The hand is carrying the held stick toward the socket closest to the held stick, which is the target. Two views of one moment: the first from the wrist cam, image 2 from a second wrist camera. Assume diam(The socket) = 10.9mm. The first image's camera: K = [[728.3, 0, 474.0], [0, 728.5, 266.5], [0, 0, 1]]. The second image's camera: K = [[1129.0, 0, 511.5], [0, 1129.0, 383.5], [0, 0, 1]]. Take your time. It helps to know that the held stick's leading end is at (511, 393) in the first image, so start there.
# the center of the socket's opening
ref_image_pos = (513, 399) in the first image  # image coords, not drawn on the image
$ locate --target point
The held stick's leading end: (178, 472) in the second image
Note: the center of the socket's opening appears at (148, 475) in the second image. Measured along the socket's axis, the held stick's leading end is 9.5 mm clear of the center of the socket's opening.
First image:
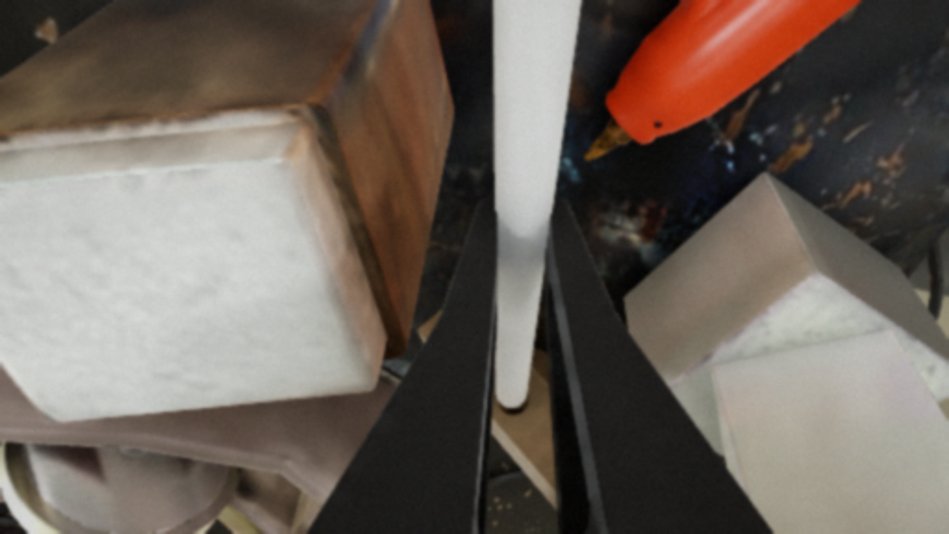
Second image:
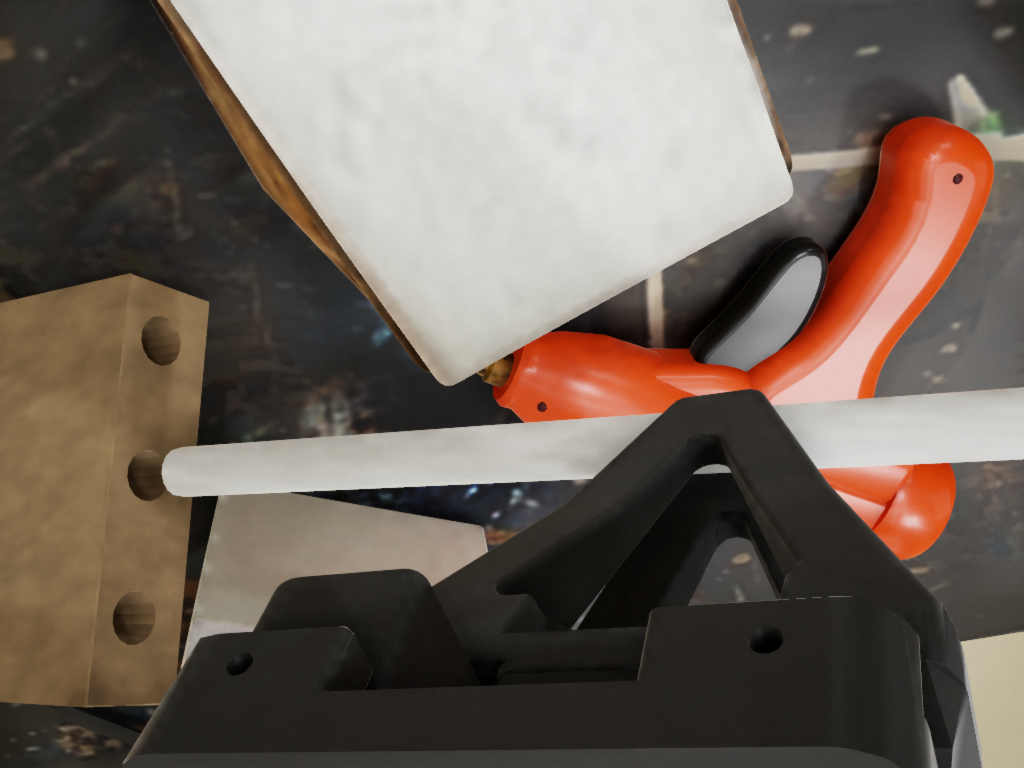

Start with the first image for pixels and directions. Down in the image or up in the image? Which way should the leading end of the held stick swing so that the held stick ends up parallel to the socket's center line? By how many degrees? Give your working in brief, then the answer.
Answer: Leading end at (511, 393)
50 mm back along its center line: (514, 344)
If it were straight, that would be at (503, 352)
The difference has a component of 7.2 px up in the image
At about 3.53 px/mm, that's 7.2 / 3.53 = 2.0 mm
Its rear end leans asin(2.0 / 50) = 2° that way, so its leading end points down in the image
Answer: 2 degrees up
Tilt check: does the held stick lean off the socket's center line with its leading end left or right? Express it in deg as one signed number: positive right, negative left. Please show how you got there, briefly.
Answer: Leading end at (511, 393)
50 mm back along its center line: (514, 344)
If it were straight, that would be at (503, 352)
The difference has a component of 11.5 px right
At about 3.65 px/mm, that's 11.5 / 3.65 = 3.2 mm
Its rear end leans asin(3.2 / 50) = 4° that way, so its leading end points left
Answer: -4
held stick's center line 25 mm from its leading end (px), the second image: (273, 466)
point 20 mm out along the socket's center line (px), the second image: (215, 469)
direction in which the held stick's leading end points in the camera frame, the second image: [-0.89, 0.08, 0.45]
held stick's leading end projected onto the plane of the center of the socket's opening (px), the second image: (147, 475)
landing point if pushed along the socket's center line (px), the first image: (512, 399)
